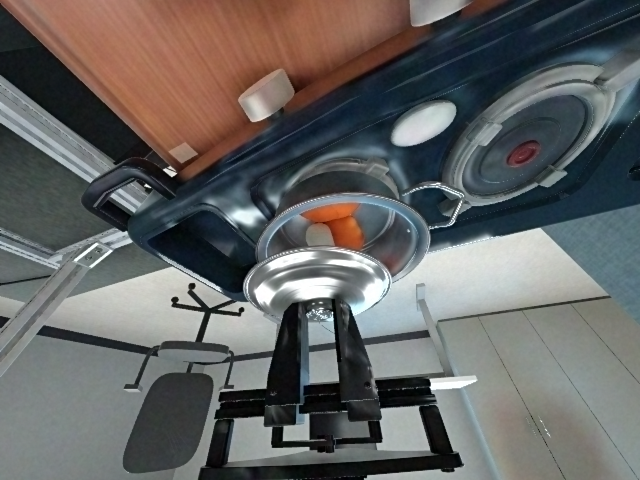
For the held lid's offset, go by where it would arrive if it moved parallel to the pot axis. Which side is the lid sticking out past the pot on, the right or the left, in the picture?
left
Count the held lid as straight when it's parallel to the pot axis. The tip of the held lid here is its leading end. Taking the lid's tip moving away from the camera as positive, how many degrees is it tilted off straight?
3°
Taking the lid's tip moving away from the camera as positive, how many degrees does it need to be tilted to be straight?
-3°
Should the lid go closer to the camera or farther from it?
Closer
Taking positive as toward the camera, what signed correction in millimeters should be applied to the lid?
+23.0 mm
